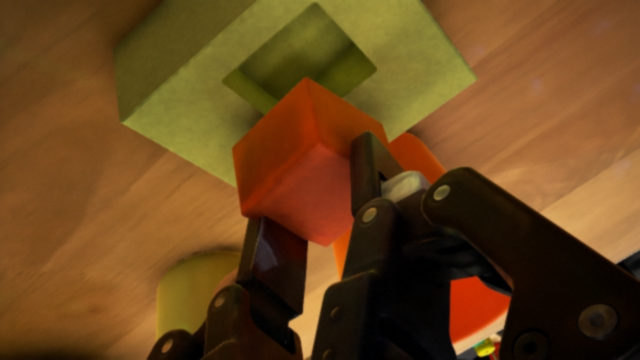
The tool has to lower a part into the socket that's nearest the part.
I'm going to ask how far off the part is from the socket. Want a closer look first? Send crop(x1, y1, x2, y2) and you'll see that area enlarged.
crop(160, 0, 460, 300)
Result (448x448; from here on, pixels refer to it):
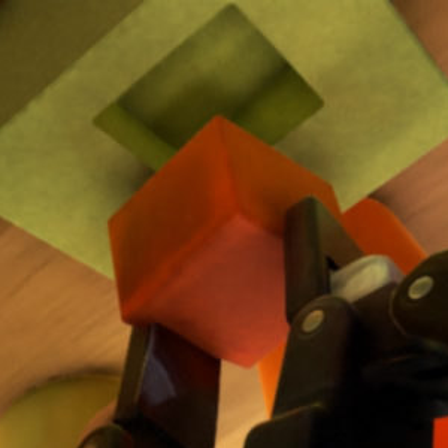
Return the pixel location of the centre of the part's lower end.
(221, 201)
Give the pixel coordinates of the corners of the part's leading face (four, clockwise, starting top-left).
(103, 220), (217, 111), (336, 183), (224, 275)
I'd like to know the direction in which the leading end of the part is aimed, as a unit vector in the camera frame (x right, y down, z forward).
[-0.18, -0.77, 0.62]
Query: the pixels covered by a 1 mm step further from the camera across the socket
3.6
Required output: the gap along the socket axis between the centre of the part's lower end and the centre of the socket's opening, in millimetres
9.6 mm
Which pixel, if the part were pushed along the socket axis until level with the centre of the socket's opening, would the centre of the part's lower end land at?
(210, 172)
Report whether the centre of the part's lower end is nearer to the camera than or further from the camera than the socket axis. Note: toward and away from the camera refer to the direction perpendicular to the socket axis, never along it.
Further
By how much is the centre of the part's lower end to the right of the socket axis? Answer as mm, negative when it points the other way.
-5.7
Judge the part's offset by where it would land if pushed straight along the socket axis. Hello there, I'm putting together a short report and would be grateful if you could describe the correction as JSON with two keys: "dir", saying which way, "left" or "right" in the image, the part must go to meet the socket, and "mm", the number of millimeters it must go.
{"dir": "right", "mm": 5.7}
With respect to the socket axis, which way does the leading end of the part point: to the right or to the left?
Right
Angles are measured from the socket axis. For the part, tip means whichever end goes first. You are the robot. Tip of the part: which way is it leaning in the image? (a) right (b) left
a
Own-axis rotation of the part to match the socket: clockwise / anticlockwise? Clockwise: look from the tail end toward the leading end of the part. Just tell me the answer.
Clockwise
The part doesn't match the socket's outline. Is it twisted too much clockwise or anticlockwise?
anticlockwise
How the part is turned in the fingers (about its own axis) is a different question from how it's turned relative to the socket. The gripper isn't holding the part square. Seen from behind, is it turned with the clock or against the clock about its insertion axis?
It's turned against the clock.
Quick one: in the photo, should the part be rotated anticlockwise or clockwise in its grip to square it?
It should be rotated clockwise in its grip.
